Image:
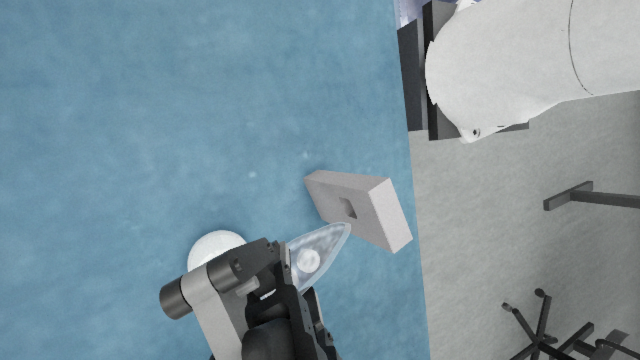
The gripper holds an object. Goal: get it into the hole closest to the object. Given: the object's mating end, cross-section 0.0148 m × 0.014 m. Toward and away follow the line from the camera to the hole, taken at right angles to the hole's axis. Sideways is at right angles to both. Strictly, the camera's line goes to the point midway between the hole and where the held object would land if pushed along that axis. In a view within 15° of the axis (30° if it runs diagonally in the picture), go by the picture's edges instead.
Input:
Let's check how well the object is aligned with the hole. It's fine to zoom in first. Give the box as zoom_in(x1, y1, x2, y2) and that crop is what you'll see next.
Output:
zoom_in(280, 160, 400, 280)
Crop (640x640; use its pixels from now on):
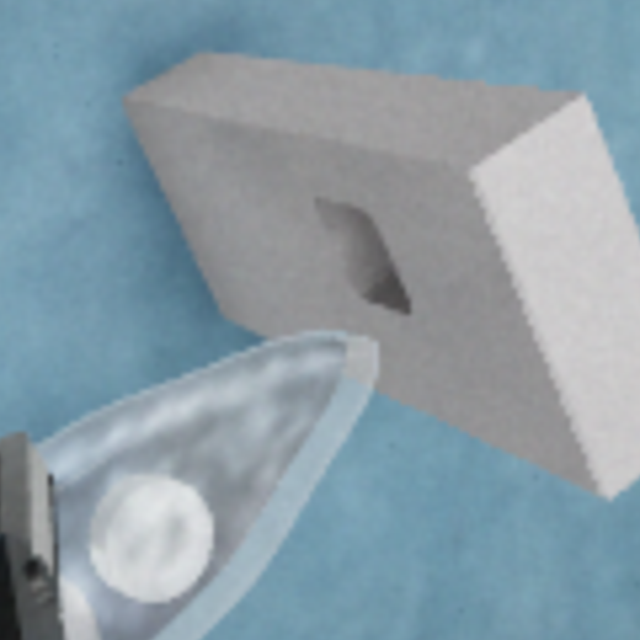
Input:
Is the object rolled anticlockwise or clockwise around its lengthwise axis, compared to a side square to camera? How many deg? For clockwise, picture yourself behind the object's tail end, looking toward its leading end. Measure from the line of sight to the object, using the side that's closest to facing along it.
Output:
clockwise, 26 degrees
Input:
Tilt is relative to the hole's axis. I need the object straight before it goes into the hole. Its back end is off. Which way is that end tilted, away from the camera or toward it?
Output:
Toward the camera.
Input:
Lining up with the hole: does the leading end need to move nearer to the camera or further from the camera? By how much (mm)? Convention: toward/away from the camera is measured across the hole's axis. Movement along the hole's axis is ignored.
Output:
Hard to tell from this view: probably between 3.0 mm nearer and 7.0 mm further. A closer look or another angle would help.
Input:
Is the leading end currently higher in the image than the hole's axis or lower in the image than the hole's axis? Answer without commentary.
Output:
lower
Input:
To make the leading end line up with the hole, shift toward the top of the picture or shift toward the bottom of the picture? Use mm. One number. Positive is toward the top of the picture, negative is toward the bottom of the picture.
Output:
10.4
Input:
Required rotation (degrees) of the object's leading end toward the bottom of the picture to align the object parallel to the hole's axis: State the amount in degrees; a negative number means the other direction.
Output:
5
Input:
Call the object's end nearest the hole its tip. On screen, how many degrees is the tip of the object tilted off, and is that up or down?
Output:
5°, up
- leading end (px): (357, 340)
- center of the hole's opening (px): (362, 255)
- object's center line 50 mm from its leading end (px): (103, 553)
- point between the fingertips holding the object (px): (42, 630)
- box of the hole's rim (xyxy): [309, 194, 417, 319]
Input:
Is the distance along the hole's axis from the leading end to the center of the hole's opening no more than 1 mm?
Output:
no
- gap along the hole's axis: 10.1 mm
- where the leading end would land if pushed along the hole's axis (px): (408, 305)
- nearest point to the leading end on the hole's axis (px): (312, 288)
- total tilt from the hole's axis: 7 degrees
